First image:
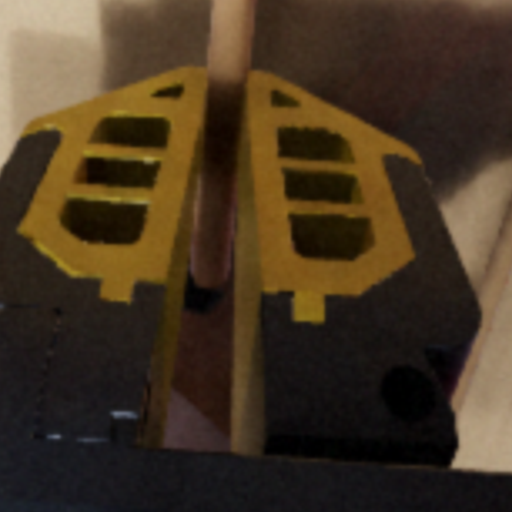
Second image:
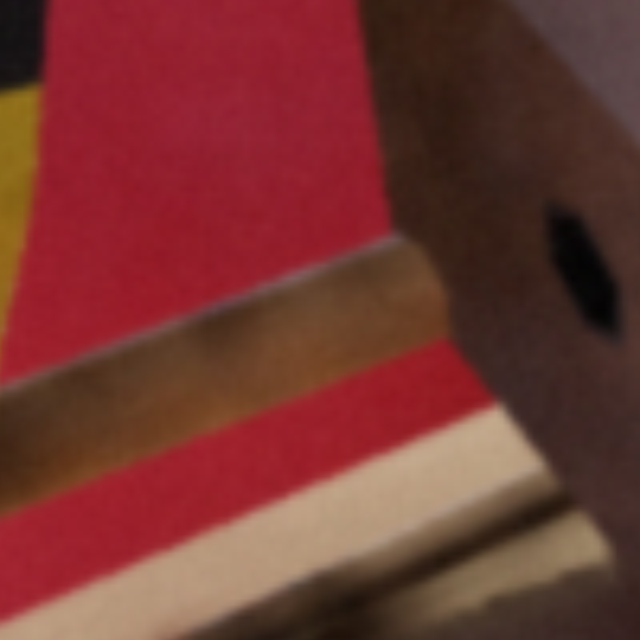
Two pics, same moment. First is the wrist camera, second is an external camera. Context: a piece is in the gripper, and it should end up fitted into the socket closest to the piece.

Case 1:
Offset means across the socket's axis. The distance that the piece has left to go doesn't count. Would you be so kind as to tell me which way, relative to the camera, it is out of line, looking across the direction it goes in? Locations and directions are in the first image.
Toward the camera

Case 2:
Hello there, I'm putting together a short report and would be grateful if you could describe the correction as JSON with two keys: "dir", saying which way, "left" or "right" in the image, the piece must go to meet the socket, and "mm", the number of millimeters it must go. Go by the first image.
{"dir": "left", "mm": 2.0}

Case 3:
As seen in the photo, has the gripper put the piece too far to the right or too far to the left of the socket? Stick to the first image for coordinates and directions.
It has put it too far to the right.

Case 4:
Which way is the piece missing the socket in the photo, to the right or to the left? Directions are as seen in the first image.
It's missing it to the right.
